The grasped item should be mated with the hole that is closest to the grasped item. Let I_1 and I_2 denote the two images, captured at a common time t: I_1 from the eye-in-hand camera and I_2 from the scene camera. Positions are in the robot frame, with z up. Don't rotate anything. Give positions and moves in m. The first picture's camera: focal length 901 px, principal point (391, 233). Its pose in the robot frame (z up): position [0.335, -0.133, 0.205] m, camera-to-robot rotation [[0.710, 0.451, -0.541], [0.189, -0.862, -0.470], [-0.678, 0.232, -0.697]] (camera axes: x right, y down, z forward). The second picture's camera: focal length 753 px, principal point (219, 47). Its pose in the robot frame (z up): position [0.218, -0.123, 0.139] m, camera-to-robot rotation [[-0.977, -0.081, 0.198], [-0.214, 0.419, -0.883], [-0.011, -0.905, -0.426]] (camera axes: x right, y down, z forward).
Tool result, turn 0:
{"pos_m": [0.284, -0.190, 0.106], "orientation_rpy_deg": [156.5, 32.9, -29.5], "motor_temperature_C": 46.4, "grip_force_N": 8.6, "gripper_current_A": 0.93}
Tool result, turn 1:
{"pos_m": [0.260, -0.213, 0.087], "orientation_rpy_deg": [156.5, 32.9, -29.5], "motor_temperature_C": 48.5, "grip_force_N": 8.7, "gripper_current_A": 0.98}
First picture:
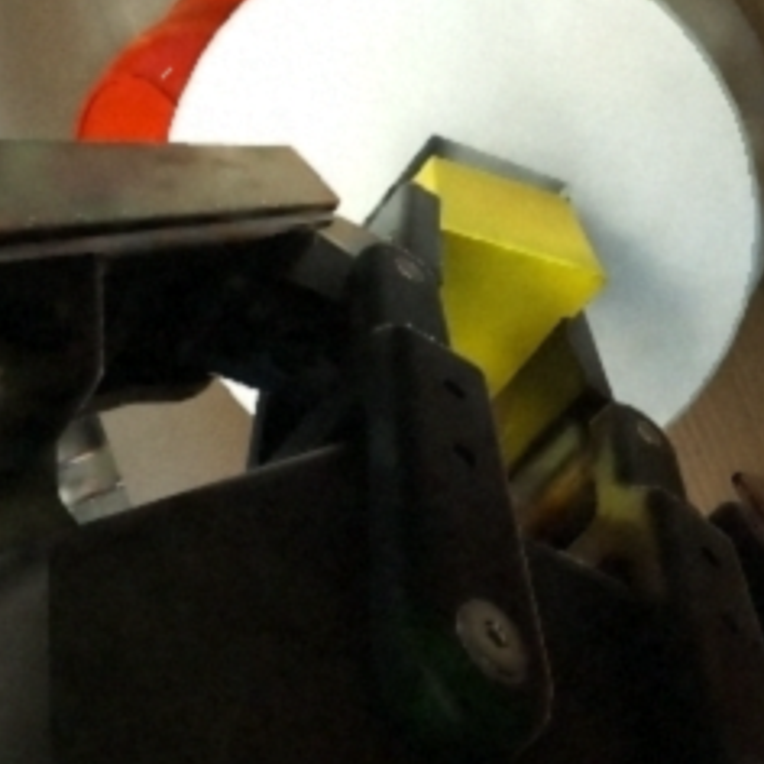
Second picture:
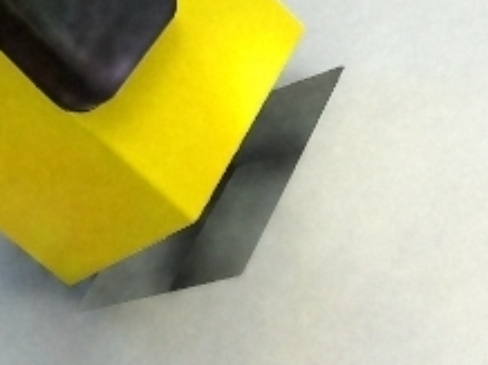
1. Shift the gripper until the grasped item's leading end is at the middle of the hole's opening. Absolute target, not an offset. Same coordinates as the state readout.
[0.256, -0.213, 0.082]

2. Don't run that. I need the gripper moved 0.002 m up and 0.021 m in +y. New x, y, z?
[0.260, -0.192, 0.089]

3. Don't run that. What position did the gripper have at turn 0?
[0.284, -0.190, 0.106]
